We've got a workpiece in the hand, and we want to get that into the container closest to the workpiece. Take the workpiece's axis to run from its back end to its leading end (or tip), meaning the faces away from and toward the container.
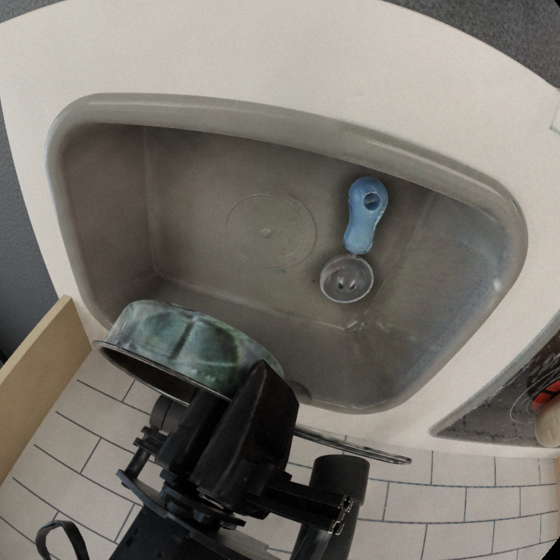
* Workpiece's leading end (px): [204, 344]
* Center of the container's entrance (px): [250, 301]
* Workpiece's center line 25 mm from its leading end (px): [183, 387]
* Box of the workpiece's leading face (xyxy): [132, 297, 283, 379]
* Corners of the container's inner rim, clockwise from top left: [45, 117], [532, 233], [374, 417], [98, 328]
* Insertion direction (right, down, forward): [0.36, -0.62, 0.70]
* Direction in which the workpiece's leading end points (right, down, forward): [0.41, -0.78, 0.48]
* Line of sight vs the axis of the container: 47°
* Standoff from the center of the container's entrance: 19.7 mm
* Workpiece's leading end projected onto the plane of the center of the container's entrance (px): [216, 317]
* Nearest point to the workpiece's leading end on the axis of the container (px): [239, 331]
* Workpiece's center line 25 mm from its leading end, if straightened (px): [185, 384]
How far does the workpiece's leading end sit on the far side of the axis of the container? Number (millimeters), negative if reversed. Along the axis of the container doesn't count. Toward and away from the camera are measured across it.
22.4
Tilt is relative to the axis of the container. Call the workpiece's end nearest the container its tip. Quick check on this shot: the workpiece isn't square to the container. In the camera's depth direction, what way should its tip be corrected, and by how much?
Away from the camera, 16°
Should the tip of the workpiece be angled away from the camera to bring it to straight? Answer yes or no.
yes
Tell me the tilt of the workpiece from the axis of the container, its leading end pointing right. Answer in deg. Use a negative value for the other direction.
1
